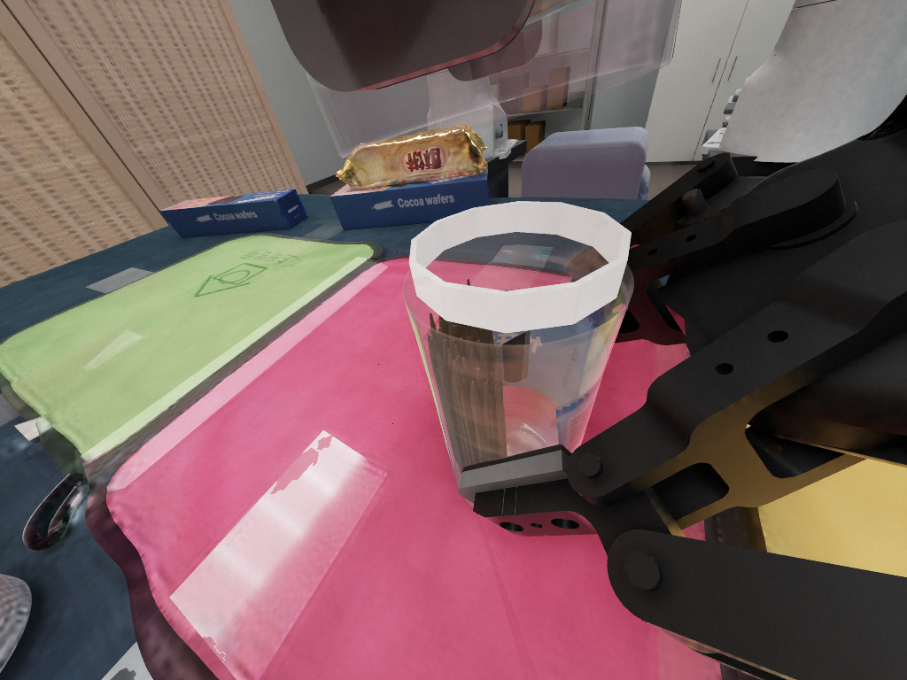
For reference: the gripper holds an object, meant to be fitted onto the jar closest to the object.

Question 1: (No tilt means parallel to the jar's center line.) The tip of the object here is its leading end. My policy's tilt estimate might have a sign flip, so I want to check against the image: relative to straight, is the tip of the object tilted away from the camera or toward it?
The tip is tilted toward the camera.
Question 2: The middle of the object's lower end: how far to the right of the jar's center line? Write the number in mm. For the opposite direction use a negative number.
-5
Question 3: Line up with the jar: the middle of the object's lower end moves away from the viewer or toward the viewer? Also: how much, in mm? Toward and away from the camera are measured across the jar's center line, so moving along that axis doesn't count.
0 mm
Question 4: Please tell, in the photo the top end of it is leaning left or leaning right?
left
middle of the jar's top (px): [512, 235]
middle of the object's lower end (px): [486, 113]
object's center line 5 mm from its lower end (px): [481, 77]
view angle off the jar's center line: 67.5 deg
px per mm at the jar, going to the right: 4.5
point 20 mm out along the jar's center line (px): [513, 128]
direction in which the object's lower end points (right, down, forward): [0.24, 0.76, 0.61]
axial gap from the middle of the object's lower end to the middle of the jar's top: 23 mm
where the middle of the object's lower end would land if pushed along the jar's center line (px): [491, 236]
